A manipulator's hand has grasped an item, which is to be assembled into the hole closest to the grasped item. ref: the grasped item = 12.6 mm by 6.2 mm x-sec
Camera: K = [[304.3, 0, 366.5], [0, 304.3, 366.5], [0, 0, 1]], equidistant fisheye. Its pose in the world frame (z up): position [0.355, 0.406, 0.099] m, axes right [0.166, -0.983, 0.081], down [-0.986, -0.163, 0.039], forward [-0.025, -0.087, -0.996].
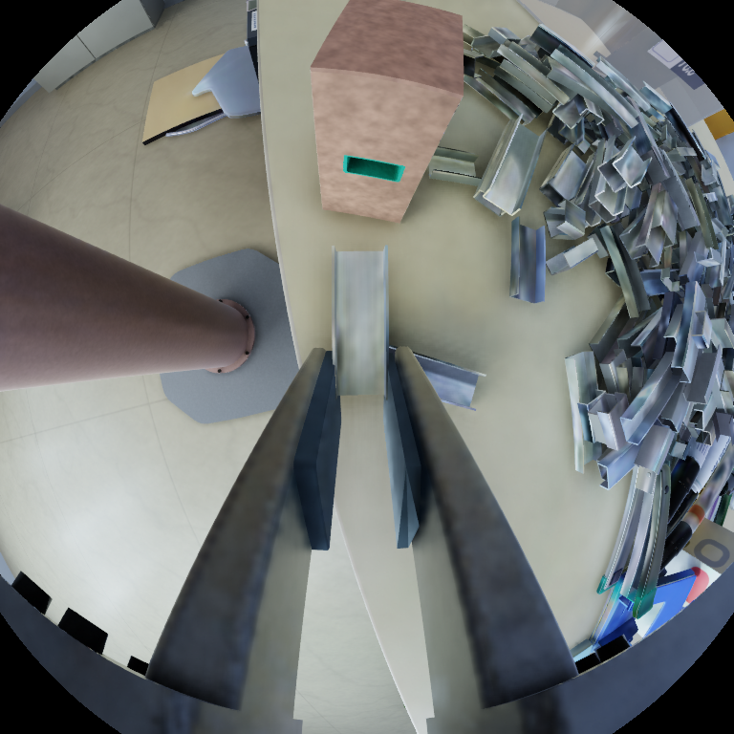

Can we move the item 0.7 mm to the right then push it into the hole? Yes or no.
No. That move goes the wrong way. Swing the item's back end 10° to the left and 5° toward the viewer, pivoting on its leading end. Turn it 3° clockwise, as seen from its back end. Move the item 0.7 mm to the left. Then push it straight in.
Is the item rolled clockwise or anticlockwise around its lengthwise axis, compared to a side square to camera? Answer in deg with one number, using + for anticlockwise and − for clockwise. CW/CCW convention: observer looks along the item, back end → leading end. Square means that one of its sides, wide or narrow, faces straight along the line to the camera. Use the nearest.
0
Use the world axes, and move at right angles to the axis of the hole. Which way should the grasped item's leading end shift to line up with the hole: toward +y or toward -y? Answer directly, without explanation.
+y
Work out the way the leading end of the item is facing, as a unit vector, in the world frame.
[0.98, 0.18, 0.08]
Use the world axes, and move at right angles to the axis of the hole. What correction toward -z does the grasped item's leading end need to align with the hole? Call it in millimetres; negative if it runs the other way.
0.3
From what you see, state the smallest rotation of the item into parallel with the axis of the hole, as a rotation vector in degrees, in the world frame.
[0, 5, -10]
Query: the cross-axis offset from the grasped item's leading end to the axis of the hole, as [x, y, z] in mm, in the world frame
[0.0, 0.7, -0.3]
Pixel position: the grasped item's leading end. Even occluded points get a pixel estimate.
(359, 248)
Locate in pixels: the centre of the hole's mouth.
(373, 168)
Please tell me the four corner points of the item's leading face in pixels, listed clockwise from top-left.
(331, 245), (387, 245), (385, 251), (333, 252)
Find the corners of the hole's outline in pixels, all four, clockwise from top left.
(347, 156), (401, 166), (396, 181), (346, 171)
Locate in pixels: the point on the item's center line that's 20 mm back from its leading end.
(360, 333)
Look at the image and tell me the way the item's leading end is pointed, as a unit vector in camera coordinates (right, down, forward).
[-0.01, -0.99, -0.12]
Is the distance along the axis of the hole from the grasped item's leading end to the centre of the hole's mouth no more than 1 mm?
No
